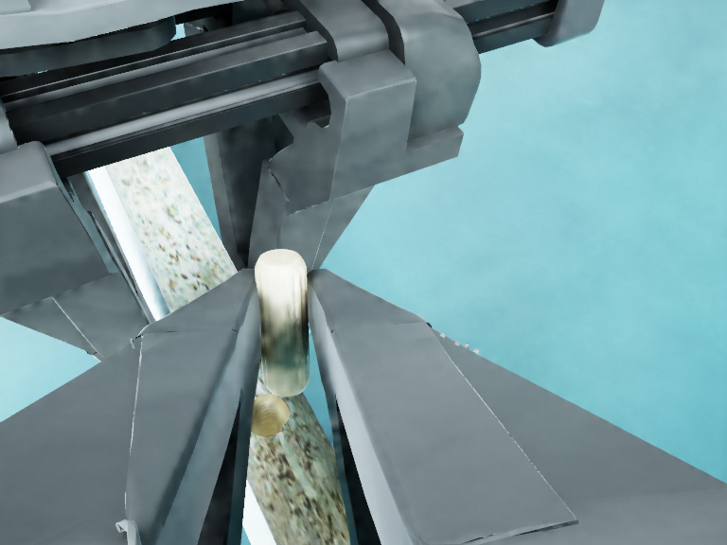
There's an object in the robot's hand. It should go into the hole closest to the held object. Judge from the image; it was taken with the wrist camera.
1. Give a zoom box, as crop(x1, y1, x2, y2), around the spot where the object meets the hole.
crop(130, 200, 460, 530)
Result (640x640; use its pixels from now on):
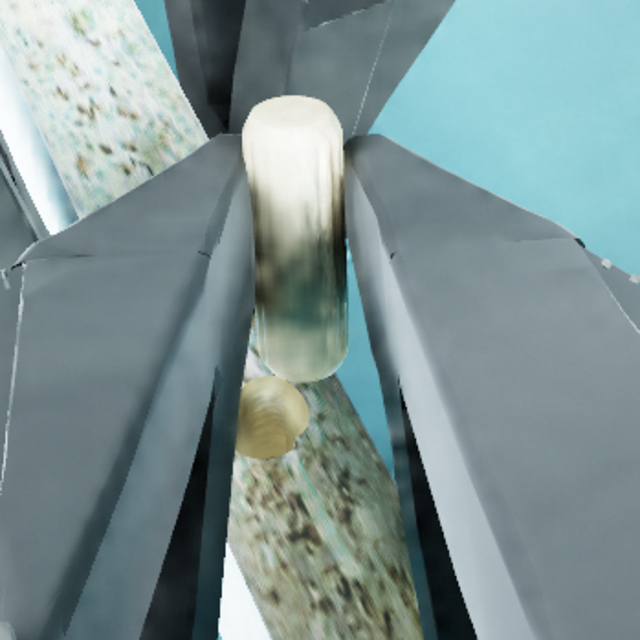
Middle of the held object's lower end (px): (304, 363)
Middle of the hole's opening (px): (266, 416)
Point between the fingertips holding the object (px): (299, 153)
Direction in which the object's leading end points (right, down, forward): [-0.01, 0.89, 0.46]
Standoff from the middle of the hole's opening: 8.7 mm
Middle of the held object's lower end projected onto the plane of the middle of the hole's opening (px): (306, 408)
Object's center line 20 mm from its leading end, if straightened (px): (299, 235)

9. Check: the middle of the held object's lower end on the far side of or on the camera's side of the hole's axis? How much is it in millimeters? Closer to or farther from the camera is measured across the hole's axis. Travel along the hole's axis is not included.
Far side, 0.5 mm

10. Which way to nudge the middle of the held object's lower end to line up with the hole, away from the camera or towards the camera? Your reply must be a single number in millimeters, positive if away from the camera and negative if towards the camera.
-0.5

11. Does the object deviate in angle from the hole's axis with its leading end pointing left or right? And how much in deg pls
0°

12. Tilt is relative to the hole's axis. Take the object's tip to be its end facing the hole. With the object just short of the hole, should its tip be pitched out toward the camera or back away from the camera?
Back away from the camera

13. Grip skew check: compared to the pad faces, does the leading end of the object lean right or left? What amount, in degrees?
0°
